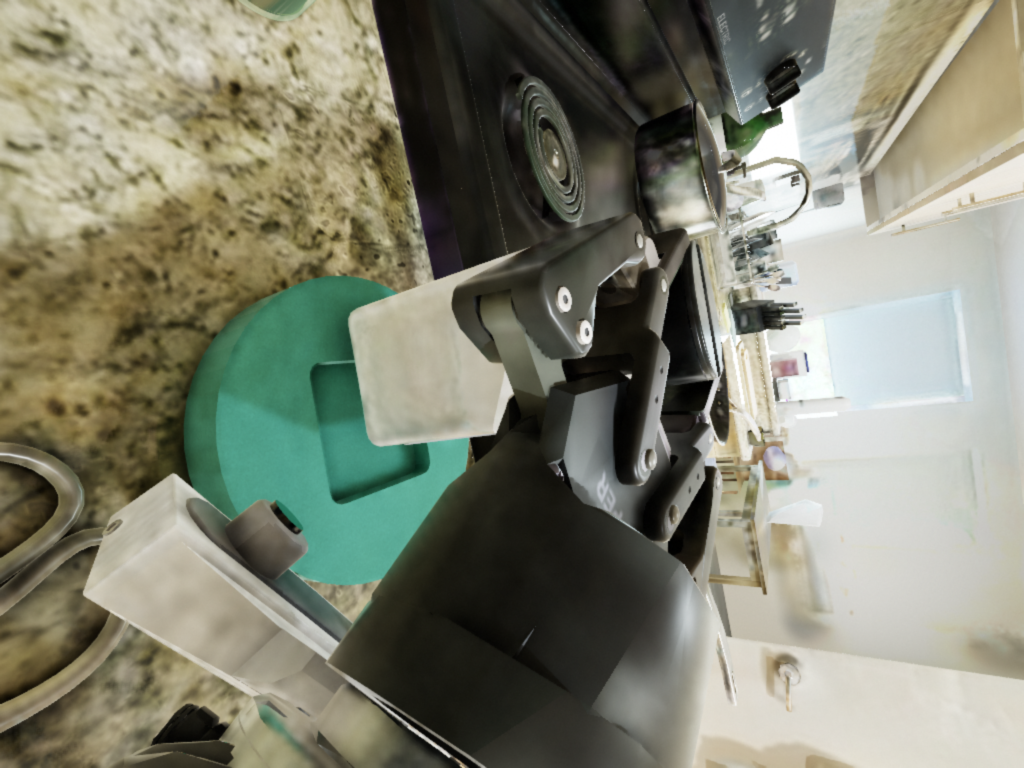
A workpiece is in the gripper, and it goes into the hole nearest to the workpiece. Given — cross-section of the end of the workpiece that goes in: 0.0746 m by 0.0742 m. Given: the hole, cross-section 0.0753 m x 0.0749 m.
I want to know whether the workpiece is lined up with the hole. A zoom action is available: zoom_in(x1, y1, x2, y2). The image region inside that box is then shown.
zoom_in(220, 90, 820, 690)
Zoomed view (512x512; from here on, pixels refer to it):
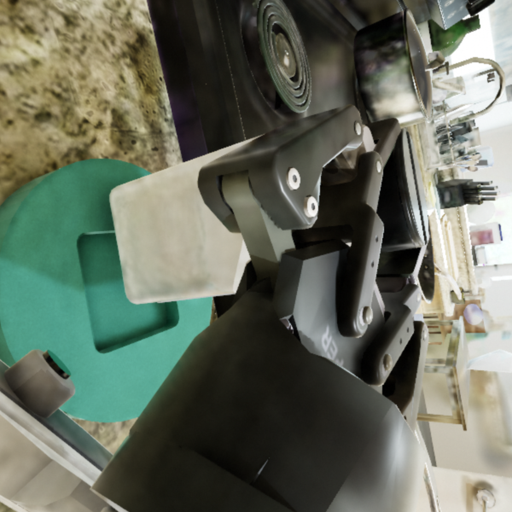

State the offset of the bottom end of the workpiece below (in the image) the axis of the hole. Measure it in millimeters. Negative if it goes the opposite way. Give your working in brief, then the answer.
Leading end at [157, 243], hole at [134, 284]
Gap along the axis ≈ 12.6 mm
Pushed straight in, it lands at [145, 246]
Its miss has a component of 36.3 px toward the top of the picture
Scale that way ≈ 1.45 px/mm
Offset = 36.3 / 1.45 = 25.0 mm
Answer: -25.0

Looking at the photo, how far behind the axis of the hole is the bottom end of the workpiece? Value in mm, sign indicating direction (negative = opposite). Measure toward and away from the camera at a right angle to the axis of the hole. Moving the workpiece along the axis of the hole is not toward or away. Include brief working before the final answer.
Leading end at [157, 243], hole at [134, 284]
Gap along the axis ≈ 12.6 mm
Pushed straight in, it lands at [145, 246]
Its miss has a component of 17.0 px away from the viewer
Scale that way ≈ 1.11 px/mm
Offset = 17.0 / 1.11 = 15.3 mm
Answer: 15.3

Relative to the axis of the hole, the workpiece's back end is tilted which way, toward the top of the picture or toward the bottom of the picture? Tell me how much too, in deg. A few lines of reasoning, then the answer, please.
Leading end at [157, 243]
50 mm back along its center line: [215, 230]
If it were straight, that would be at [215, 232]
The difference has a component of 1.6 px toward the top of the picture
At about 1.61 px/mm, that's 1.6 / 1.61 = 1.0 mm
Its back end leans asin(1.0 / 50) = 1° that way, so its leading end points toward the bottom of the picture
Answer: up, 1°

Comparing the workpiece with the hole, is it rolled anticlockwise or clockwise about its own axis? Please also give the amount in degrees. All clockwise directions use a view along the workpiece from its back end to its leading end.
clockwise, 1°

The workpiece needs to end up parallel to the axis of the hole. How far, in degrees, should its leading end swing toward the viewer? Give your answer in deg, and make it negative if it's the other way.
-1

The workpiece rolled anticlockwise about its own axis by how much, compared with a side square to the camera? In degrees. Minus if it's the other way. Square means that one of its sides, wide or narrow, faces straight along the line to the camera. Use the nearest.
-5

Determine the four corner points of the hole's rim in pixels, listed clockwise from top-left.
[74, 233], [164, 226], [180, 324], [96, 357]

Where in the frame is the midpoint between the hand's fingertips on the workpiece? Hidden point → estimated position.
[395, 180]

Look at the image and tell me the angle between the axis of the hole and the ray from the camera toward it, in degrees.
41°

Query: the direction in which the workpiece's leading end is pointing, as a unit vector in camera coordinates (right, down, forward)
[-0.84, 0.15, 0.52]

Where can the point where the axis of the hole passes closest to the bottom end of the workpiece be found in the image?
[147, 282]
